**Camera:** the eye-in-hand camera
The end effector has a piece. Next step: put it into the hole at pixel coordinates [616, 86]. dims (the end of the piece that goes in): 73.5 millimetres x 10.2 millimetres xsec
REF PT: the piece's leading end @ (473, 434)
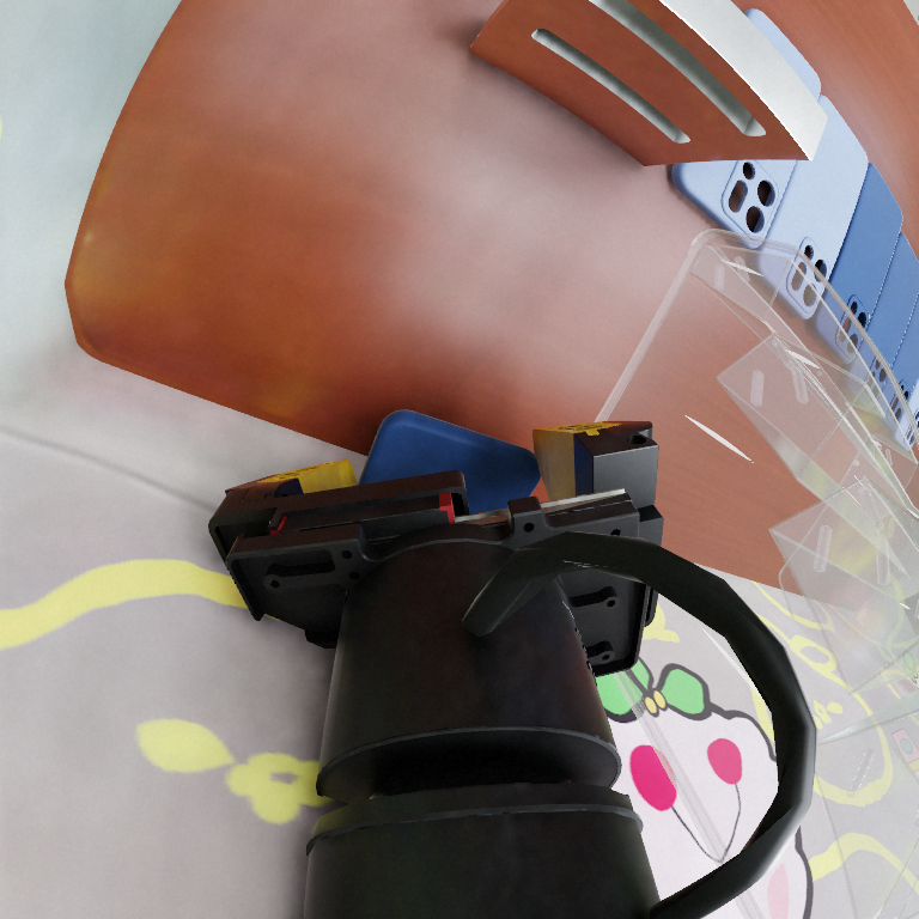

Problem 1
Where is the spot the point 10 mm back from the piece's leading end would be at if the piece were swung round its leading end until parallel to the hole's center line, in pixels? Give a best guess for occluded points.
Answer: (462, 454)
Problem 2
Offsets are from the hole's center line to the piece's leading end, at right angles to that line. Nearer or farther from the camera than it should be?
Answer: farther
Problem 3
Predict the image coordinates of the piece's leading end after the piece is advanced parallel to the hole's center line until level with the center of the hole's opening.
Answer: (643, 114)
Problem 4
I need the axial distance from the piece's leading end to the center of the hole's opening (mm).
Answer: 152.1
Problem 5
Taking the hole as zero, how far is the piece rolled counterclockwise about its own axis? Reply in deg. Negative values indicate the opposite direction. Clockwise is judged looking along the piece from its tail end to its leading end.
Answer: +4
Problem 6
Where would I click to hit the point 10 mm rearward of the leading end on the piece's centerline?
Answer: (463, 453)
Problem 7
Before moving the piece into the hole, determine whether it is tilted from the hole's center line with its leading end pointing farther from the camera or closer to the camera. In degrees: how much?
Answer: 10° closer
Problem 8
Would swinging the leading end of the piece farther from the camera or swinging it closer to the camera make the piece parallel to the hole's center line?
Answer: Farther
